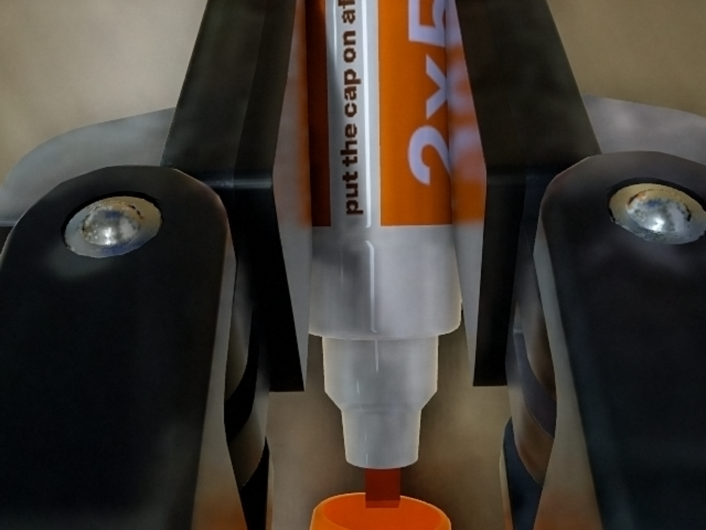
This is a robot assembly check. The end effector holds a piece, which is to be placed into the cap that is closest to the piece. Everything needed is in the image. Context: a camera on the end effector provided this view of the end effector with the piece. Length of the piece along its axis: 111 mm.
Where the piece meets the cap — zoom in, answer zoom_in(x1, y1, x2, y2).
zoom_in(230, 210, 550, 530)
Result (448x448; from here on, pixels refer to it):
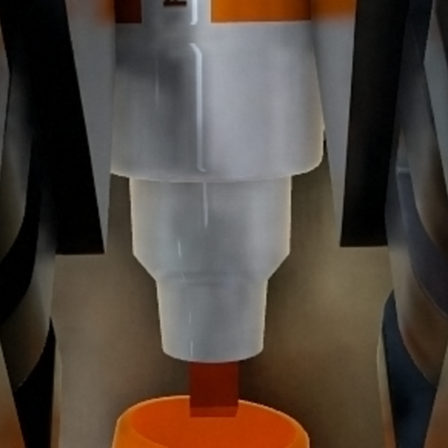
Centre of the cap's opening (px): (213, 425)
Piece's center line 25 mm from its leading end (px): (208, 82)
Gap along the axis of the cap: 0.0019 m
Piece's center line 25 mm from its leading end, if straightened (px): (238, 83)
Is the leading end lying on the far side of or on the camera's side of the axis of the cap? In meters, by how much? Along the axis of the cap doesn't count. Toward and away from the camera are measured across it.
Camera's side, 0.0052 m
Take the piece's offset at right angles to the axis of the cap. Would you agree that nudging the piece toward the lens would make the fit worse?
Yes
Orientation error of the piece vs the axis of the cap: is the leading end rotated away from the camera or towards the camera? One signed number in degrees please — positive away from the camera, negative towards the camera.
1
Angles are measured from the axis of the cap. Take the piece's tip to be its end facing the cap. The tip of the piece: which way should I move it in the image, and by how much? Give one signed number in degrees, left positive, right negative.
5°
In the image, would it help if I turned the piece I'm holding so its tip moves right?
No
